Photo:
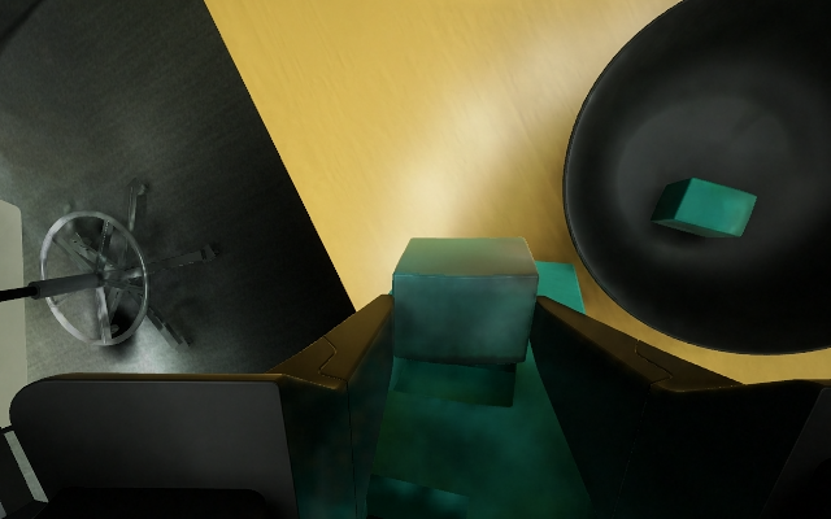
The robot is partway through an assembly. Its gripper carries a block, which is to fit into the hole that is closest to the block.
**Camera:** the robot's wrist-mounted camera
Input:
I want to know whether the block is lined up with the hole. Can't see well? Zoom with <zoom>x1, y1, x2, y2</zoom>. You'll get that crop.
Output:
<zoom>310, 160, 630, 480</zoom>
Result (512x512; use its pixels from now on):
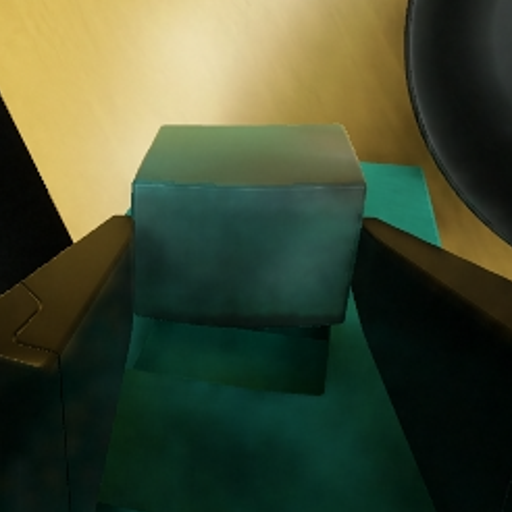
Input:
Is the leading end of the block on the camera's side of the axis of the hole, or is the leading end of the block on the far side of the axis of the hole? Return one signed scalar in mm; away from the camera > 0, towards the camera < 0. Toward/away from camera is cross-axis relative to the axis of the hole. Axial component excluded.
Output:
-5.0
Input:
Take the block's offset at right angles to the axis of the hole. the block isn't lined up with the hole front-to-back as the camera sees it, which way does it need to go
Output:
back, away from the camera
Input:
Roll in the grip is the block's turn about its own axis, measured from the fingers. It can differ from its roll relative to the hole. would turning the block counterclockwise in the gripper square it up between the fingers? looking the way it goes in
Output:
yes
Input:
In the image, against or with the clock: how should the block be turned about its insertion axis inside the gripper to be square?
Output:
against the clock
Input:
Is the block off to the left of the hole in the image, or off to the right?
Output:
It's off to the right.
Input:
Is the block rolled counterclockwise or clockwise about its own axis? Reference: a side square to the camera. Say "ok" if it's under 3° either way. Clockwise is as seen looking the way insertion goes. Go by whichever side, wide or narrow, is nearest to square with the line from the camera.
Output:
ok
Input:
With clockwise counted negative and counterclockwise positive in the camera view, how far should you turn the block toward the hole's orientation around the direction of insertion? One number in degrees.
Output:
-9°
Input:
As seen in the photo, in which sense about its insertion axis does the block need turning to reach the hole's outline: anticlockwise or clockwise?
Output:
clockwise
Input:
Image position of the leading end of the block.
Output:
(239, 281)
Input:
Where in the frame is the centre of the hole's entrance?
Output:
(225, 321)
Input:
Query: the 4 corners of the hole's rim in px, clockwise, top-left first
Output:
(153, 263), (333, 286), (326, 403), (99, 363)
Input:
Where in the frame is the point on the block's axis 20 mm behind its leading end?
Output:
(243, 195)
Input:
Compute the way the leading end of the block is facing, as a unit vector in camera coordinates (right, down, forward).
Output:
[0.01, 0.92, 0.39]
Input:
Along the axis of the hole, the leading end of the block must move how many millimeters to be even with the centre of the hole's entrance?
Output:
14.5 mm
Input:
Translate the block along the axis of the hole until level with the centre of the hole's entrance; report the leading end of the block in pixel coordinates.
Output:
(238, 336)
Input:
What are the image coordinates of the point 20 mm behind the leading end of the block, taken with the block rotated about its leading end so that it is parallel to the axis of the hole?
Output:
(241, 196)
